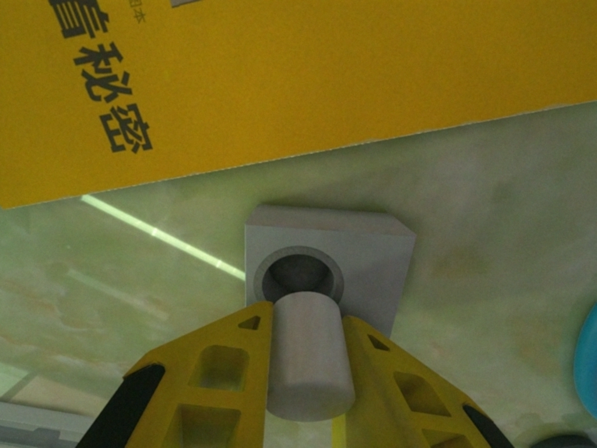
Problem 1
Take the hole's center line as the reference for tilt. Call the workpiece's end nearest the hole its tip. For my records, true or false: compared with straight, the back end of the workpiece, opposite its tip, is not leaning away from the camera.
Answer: False
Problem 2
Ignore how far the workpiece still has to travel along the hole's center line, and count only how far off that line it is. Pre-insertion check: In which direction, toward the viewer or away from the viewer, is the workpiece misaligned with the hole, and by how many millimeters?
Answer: Away from the viewer, 9.4 mm
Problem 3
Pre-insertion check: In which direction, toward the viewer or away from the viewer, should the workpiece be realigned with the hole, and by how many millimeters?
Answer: Toward the viewer, 9.4 mm
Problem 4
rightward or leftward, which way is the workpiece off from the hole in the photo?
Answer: rightward
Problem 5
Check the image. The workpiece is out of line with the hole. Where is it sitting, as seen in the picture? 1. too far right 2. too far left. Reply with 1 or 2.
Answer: 1
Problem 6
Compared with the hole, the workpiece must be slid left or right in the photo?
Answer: Left
